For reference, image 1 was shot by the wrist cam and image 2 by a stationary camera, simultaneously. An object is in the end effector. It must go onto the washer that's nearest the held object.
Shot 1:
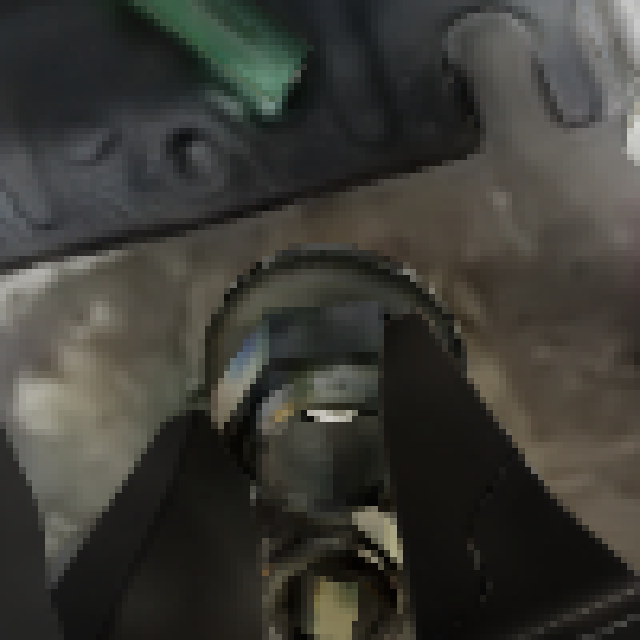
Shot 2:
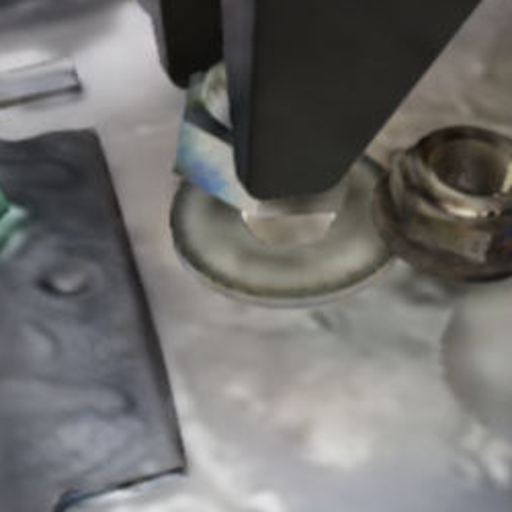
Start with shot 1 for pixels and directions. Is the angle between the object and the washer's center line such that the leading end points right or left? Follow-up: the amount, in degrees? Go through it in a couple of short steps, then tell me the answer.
Leading end at [326, 379]
10 mm back along its center line: [332, 457]
If it were straight, that would be at [309, 435]
The difference has a component of 28.5 px right
At about 10.29 px/mm, that's 28.5 / 10.29 = 2.8 mm
Its tail end leans asin(2.8 / 10) = 16° that way, so its leading end points left
So: 16° left
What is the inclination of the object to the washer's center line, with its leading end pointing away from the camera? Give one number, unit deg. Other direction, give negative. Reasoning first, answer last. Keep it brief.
Leading end at [326, 379]
10 mm back along its center line: [332, 457]
If it were straight, that would be at [309, 435]
The difference has a component of 16.6 px away from the camera
At about 9.15 px/mm, that's 16.6 / 9.15 = 1.8 mm
Its tail end leans asin(1.8 / 10) = 10° that way, so its leading end points toward the camera
So: -10
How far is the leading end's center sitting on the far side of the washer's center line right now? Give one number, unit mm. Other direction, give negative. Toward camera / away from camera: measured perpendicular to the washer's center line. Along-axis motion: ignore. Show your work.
Shot 1: leading end at [326, 379], washer at [333, 377]
Shot 2: leading end at [258, 168], washer at [288, 211]
Let g be the gap along the axis, d the offset away from shot 1's camera, and s the offset to the right in shot 1
s ≈ -0.6 mm
In shot 1 it looks 0.5 mm out along the axis: 0.53 g + 0.85 d = 0.5
In shot 2 it looks 5.1 mm out along the axis: 0.74 g - 0.23 d + 0.63 s = 5.1
Solving: g = 6.4 mm, d = -3.4 mm
So: -3.4
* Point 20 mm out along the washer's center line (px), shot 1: [299, 490]
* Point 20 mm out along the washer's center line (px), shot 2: [285, 74]
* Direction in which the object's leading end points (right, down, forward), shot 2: [-0.25, 0.72, 0.65]
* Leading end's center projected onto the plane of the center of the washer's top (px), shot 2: [260, 209]
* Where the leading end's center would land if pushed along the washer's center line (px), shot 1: [335, 347]
